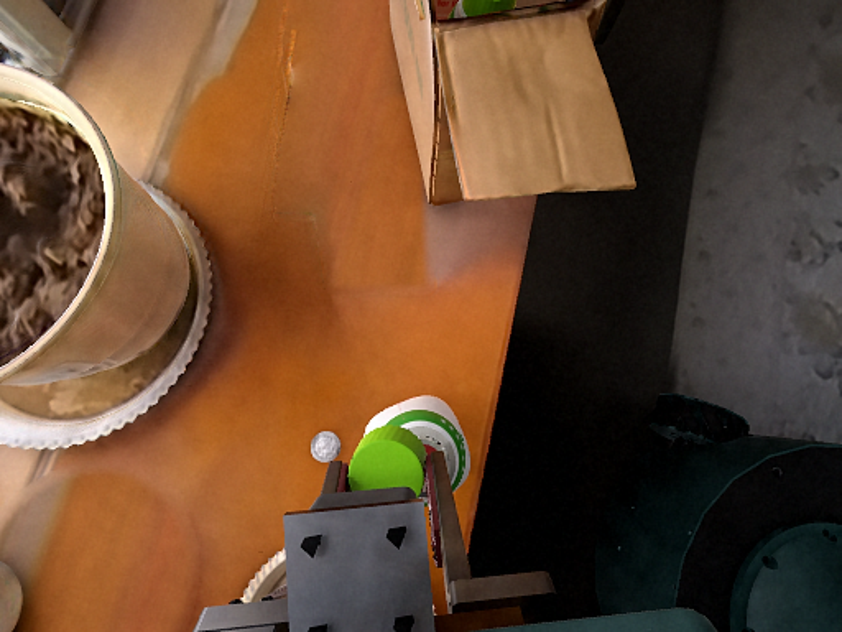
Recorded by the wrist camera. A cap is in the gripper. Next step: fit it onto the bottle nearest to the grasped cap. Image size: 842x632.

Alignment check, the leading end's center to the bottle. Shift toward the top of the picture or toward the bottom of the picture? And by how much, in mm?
4.2 mm down
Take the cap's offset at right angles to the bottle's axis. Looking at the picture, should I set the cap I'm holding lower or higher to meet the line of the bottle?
lower
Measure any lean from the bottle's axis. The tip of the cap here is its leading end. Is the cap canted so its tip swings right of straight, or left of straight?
Right
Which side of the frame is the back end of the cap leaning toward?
Left
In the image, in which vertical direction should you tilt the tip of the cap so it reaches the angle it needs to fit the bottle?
Down
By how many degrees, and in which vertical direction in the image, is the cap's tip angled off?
15° up
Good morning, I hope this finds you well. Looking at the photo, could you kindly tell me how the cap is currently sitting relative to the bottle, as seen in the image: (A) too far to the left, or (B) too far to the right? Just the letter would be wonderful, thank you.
A
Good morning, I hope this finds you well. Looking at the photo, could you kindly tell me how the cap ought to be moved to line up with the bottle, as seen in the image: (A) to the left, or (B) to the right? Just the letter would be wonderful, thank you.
B
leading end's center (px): (391, 460)
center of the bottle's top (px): (421, 467)
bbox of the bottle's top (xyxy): [394, 439, 449, 497]
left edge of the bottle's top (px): (393, 468)
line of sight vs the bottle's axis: 9°
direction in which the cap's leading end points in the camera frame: [0.06, -0.07, 1.00]
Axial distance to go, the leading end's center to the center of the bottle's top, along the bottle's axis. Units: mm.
Unclear from nearly end-on: about 0 to 21 mm. A look from the side would settle it.
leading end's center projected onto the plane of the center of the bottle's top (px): (391, 458)
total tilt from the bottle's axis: 16°
